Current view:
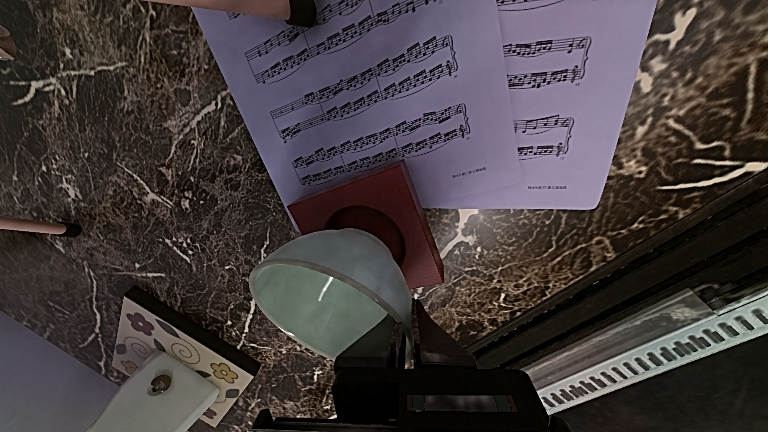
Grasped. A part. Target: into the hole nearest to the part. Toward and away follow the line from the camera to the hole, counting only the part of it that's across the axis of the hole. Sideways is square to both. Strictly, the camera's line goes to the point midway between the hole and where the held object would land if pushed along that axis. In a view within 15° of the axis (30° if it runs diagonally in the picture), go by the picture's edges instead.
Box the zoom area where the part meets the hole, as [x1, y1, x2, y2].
[260, 160, 470, 370]
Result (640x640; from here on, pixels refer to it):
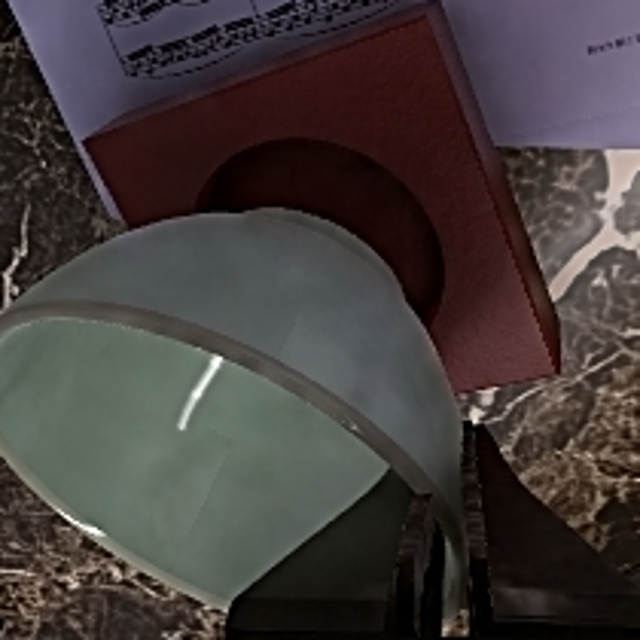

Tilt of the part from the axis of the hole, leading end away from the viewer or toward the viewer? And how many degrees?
toward, 18°
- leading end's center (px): (307, 286)
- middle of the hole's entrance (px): (313, 263)
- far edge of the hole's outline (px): (263, 355)
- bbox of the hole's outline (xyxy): [189, 137, 444, 374]
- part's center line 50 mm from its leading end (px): (226, 448)
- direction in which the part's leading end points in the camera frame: [0.30, -0.62, 0.72]
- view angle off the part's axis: 54°
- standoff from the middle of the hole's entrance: 9 mm
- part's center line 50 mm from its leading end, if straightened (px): (242, 408)
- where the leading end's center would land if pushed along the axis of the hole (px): (317, 269)
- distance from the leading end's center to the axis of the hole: 2 mm
